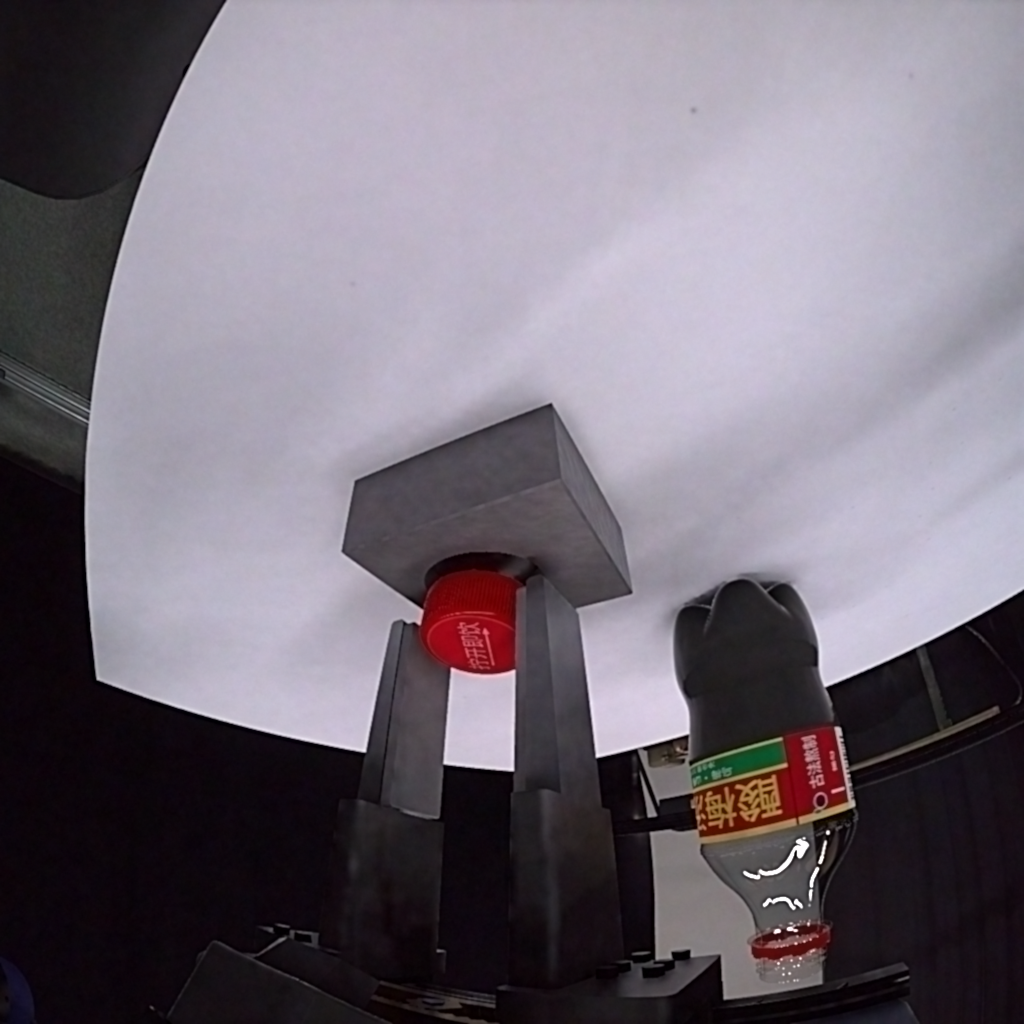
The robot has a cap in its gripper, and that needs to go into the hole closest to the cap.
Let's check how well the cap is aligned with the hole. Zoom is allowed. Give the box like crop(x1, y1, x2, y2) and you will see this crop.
crop(370, 500, 620, 750)
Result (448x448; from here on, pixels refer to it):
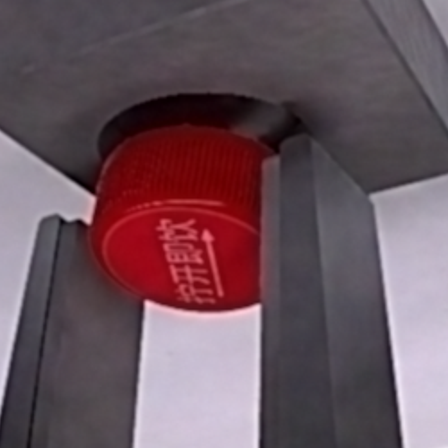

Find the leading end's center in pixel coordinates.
[202, 193]

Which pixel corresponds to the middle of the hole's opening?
[205, 150]

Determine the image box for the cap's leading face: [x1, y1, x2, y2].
[102, 123, 304, 252]

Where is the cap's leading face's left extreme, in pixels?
[102, 183]

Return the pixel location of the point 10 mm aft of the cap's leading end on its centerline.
[193, 248]

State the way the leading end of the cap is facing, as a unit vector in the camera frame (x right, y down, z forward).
[0.08, -0.64, 0.76]

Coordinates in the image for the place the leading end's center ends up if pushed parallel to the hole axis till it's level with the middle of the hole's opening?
[202, 160]

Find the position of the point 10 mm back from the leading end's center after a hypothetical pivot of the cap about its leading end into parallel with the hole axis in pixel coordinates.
[202, 256]

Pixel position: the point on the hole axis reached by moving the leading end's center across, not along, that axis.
[205, 183]

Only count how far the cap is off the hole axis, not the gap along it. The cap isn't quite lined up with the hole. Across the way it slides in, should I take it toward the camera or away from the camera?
toward

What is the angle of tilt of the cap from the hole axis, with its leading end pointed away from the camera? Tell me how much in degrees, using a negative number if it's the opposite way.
13

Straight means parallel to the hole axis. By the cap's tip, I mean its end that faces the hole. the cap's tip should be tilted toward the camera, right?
yes

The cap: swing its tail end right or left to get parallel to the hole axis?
right

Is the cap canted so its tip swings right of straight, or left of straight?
Right

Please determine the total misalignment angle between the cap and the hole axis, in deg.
15
